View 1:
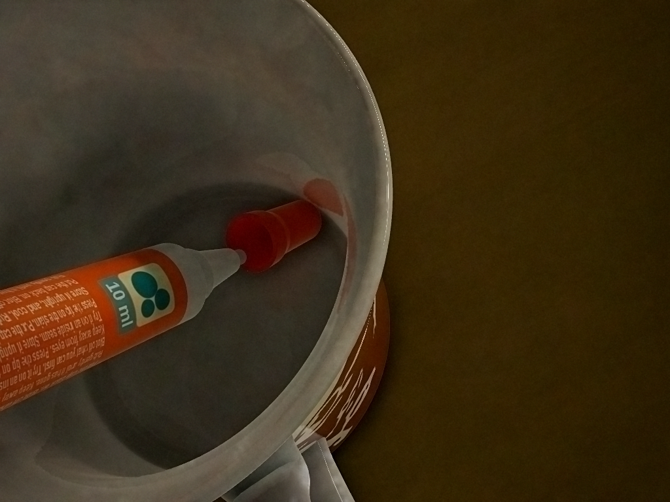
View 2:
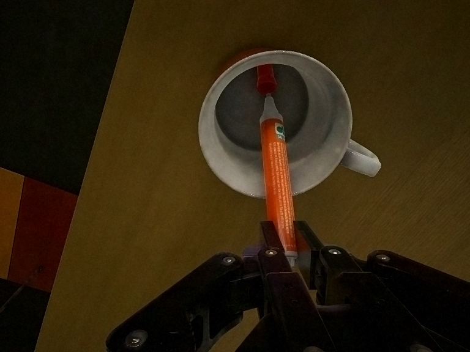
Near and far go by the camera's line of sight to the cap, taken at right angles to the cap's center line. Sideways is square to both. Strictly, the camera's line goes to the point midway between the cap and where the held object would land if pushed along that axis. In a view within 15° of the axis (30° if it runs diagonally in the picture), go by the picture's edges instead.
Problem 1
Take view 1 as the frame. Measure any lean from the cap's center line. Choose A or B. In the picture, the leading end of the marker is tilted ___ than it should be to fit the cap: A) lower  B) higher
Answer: A
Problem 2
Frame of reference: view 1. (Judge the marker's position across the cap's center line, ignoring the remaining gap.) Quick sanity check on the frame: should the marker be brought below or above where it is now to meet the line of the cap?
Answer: Above
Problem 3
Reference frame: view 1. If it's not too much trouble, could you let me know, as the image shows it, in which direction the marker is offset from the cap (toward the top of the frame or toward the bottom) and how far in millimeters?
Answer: Toward the bottom of the frame, 2 mm
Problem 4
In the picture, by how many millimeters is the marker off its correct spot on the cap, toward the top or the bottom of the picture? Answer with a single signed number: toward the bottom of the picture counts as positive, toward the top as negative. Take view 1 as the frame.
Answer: +2 mm
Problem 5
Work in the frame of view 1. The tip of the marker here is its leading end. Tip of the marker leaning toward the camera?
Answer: No
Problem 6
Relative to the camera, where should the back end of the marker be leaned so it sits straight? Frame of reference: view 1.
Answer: Away from the camera
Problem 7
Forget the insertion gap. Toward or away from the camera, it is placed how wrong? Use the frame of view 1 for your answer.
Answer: Too far away from the camera
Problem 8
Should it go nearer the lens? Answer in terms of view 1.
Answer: Yes
